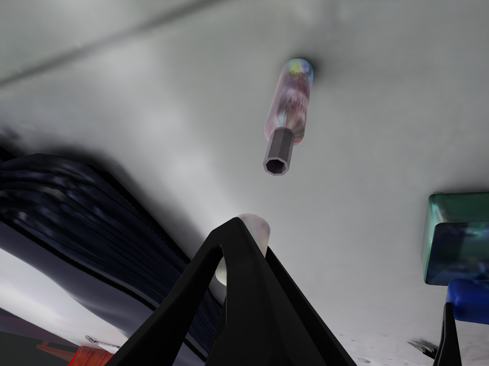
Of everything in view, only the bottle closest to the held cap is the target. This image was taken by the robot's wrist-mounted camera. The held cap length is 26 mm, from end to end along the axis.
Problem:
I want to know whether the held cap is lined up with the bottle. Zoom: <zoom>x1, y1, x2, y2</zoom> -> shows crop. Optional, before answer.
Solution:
<zoom>190, 130, 320, 260</zoom>
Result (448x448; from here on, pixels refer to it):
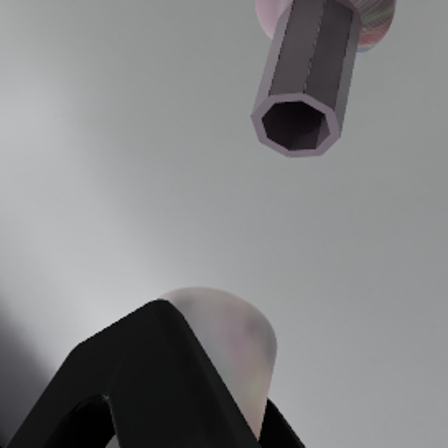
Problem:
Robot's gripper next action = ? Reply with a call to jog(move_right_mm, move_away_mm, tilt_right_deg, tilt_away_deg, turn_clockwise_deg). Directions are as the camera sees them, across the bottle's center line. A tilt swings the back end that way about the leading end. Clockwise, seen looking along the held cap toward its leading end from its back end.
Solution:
jog(4.2, -6.6, 0, 3, 0)
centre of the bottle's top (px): [295, 126]
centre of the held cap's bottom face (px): [212, 327]
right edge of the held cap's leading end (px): [278, 345]
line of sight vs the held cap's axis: 52.6°
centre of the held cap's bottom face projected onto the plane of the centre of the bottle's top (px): [258, 151]
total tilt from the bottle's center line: 3.4°
